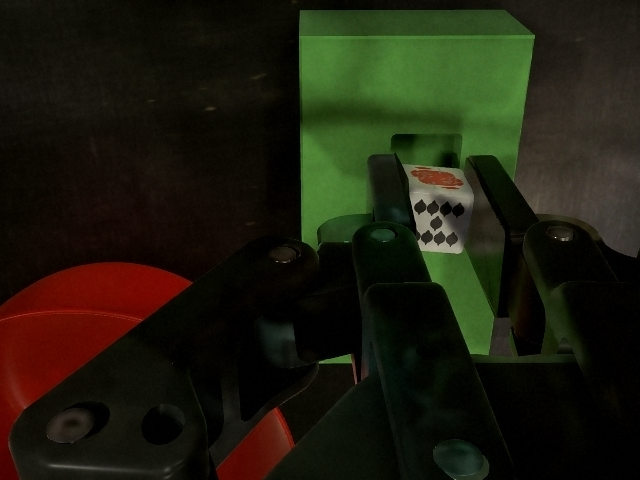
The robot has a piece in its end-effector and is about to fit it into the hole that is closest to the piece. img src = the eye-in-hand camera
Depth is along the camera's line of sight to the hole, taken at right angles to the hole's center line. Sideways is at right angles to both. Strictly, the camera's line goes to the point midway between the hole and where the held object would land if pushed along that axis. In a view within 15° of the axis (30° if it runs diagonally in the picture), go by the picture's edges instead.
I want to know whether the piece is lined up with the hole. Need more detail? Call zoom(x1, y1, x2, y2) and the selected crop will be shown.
zoom(320, 100, 480, 260)
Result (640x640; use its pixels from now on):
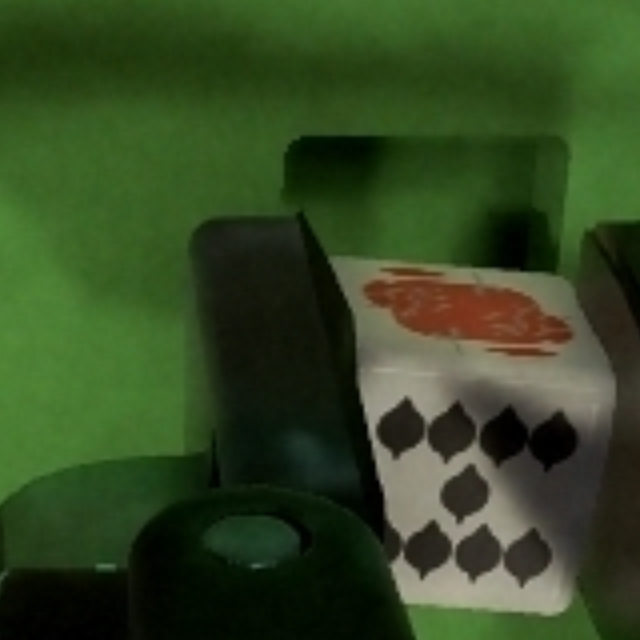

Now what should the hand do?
Roll the piece 6° counterclockwise, as seen from its tail end. Move the piece 2 mm right and 2 mm closer to the camera. Then guide it straight in.

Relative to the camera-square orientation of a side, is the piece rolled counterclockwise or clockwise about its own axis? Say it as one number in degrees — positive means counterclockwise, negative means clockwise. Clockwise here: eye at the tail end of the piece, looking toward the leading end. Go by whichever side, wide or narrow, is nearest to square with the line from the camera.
-27

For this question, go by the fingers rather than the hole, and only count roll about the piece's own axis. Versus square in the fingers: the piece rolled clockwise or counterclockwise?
clockwise

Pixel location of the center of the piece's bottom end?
(421, 376)

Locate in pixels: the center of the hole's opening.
(417, 268)

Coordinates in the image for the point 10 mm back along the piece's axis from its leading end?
(446, 448)

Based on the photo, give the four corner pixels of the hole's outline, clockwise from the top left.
(282, 135), (572, 134), (545, 394), (269, 396)

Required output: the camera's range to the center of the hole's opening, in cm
19.0 cm

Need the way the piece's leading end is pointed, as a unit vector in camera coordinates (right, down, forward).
[-0.02, -0.48, 0.88]

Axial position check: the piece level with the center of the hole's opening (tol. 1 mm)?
no

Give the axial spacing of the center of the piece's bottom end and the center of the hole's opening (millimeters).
12

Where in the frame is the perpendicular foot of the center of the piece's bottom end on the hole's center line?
(444, 342)

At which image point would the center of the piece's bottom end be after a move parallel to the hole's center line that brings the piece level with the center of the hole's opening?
(395, 301)
